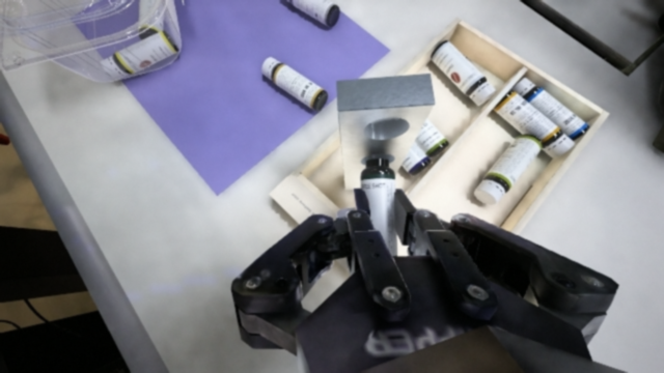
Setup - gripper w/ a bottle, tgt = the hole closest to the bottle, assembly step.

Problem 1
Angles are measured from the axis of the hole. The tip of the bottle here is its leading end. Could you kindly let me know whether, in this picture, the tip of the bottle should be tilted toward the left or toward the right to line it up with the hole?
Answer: The tip should be tilted toward the left.
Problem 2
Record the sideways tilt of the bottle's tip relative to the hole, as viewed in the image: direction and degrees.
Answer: Right, 3°
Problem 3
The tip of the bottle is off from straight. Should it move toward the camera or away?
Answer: away
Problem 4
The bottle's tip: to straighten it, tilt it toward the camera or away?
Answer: Away, by 9°.
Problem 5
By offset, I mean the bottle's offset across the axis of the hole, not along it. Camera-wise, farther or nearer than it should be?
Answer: Nearer
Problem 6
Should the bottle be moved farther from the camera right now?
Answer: Yes
